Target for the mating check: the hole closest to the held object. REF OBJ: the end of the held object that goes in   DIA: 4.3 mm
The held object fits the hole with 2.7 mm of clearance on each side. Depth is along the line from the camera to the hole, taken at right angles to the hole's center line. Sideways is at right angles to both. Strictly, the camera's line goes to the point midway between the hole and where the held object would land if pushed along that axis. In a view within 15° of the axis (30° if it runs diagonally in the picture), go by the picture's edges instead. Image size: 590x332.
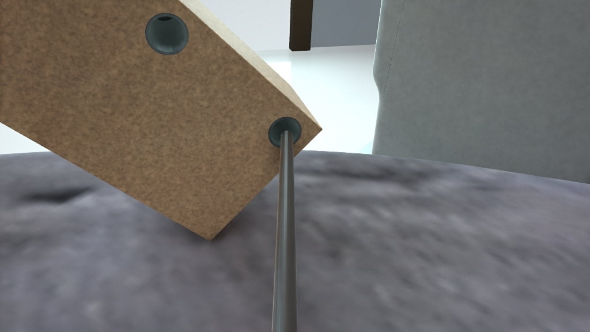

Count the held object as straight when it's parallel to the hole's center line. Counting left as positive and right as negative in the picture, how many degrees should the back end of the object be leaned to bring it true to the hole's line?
-13°
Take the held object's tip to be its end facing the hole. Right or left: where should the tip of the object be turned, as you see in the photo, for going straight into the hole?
left
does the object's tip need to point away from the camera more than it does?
no
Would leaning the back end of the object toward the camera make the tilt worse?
Yes
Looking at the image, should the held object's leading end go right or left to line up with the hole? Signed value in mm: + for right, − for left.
0
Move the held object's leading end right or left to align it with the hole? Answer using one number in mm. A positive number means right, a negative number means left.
0
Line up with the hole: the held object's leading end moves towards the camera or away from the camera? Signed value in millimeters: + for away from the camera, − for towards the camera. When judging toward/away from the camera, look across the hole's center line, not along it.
-1
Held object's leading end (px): x=287, y=134
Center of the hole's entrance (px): x=284, y=132
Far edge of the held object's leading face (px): x=289, y=139
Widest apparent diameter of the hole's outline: 29 px
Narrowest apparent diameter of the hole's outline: 25 px
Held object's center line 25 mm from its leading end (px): x=286, y=174
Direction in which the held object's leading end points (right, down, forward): [-0.01, -0.51, 0.86]
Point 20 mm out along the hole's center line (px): x=302, y=162
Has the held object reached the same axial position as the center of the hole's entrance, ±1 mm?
Yes
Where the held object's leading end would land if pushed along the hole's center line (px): x=286, y=133
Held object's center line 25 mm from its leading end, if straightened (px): x=309, y=173
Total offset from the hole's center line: 1 mm
